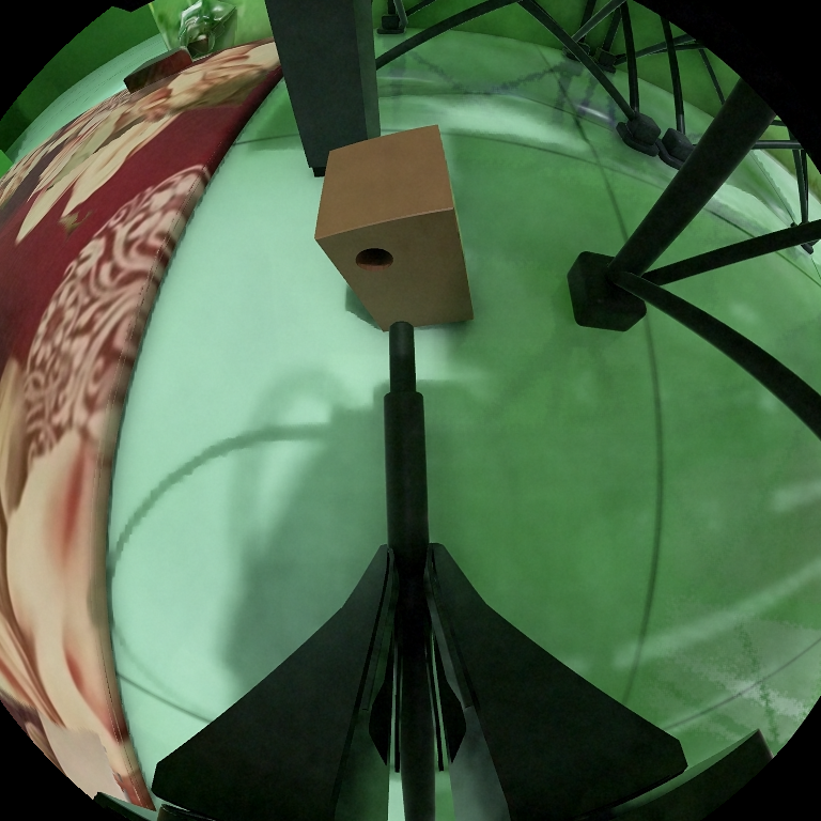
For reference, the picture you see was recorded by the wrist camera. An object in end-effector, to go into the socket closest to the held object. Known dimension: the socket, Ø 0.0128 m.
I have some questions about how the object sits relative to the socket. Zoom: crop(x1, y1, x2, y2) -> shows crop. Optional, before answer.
crop(270, 210, 510, 450)
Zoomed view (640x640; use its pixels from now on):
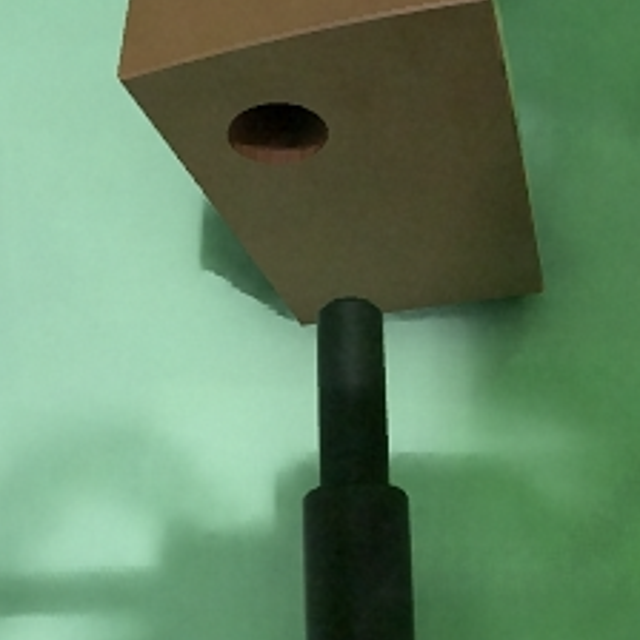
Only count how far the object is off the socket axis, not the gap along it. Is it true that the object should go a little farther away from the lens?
No
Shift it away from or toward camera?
Toward
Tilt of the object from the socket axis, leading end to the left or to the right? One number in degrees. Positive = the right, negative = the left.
0
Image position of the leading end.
[349, 309]
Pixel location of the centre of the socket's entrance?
[277, 134]
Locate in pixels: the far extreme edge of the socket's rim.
[279, 164]
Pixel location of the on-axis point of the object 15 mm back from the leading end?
[352, 429]
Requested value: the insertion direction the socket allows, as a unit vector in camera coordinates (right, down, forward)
[-0.04, -0.97, 0.24]
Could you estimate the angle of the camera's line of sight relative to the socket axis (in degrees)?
51
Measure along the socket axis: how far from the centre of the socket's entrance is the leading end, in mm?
24.9 mm
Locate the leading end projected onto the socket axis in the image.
[276, 302]
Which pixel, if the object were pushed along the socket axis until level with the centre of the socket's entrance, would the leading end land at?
[343, 143]
